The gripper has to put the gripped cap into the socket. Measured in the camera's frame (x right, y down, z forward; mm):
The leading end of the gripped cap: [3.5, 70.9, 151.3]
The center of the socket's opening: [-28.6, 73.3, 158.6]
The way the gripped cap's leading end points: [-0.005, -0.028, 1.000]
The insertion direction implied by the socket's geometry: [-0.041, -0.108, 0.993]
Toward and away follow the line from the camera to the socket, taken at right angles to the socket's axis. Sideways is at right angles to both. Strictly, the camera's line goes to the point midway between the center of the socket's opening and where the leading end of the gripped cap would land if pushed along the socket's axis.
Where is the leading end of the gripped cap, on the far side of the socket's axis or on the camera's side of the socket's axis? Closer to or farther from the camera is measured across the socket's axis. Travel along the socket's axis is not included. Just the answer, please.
Camera's side

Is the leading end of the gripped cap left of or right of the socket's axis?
Right

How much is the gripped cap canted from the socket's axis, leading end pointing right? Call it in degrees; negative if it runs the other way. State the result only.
2.4

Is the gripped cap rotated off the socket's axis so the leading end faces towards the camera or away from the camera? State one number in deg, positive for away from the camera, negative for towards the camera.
4.4
